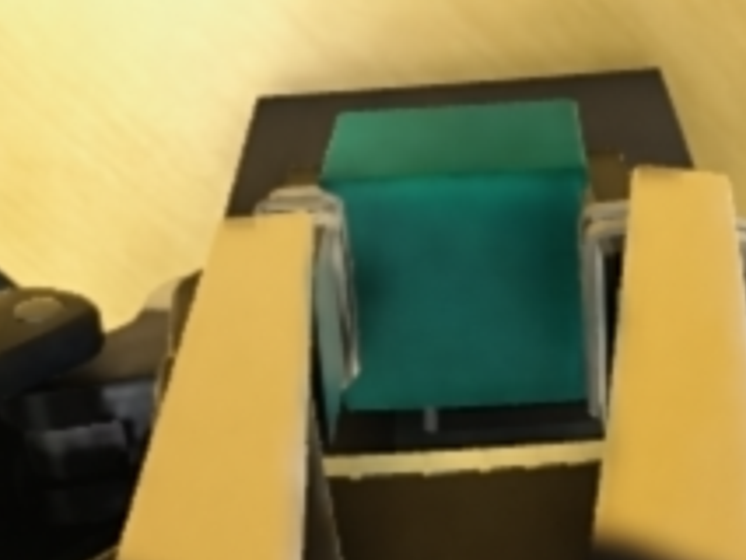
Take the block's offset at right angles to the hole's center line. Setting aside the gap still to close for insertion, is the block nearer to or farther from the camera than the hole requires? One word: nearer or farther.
nearer

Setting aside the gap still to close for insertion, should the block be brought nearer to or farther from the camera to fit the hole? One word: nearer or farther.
farther

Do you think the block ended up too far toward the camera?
Yes

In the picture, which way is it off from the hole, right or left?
left

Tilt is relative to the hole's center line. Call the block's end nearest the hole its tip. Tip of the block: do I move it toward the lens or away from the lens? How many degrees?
Away from the lens, 7°
